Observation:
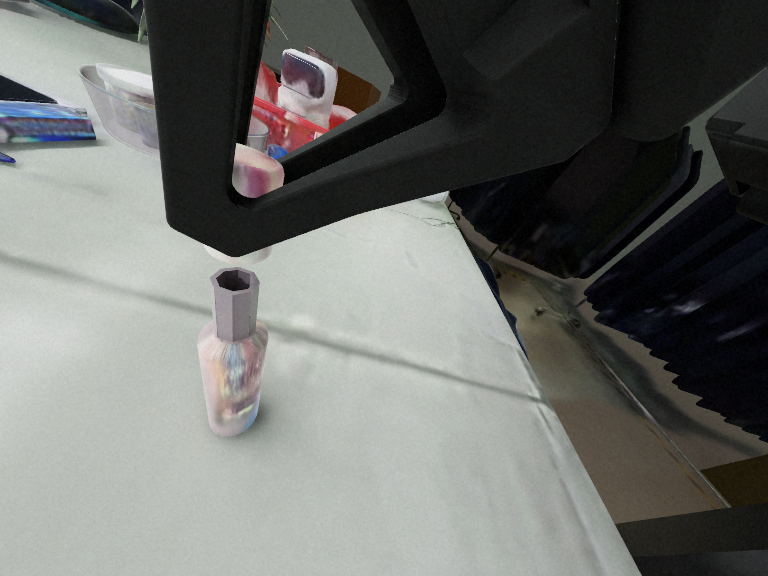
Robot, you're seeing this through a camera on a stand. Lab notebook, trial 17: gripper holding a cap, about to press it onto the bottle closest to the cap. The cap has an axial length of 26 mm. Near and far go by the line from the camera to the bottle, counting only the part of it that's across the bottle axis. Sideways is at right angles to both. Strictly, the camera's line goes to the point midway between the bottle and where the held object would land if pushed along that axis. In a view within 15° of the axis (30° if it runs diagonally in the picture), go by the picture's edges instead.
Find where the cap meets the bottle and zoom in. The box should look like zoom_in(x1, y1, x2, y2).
zoom_in(110, 120, 360, 370)
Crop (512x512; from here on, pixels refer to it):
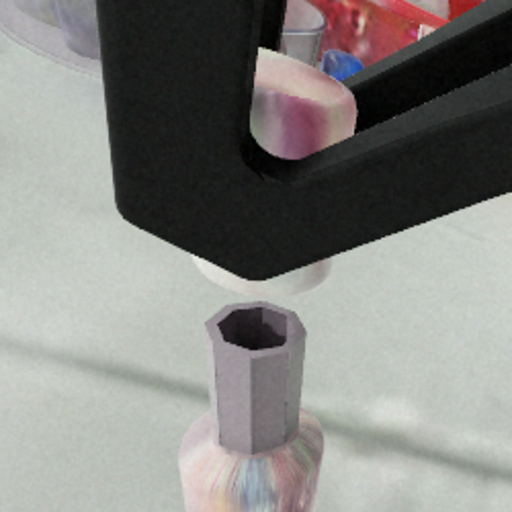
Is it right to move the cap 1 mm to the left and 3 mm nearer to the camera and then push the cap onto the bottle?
Yes. It's already straight, so go ahead.
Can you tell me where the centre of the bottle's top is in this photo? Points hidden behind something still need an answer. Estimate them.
(257, 327)
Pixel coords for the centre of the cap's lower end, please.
(265, 263)
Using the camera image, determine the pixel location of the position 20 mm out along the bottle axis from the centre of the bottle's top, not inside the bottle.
(259, 207)
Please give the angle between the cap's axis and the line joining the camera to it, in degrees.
55 degrees
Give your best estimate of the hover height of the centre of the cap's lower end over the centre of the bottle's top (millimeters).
10 mm
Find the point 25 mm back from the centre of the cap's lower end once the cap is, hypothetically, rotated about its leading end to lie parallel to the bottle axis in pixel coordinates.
(269, 78)
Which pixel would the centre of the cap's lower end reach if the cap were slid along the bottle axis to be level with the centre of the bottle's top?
(264, 314)
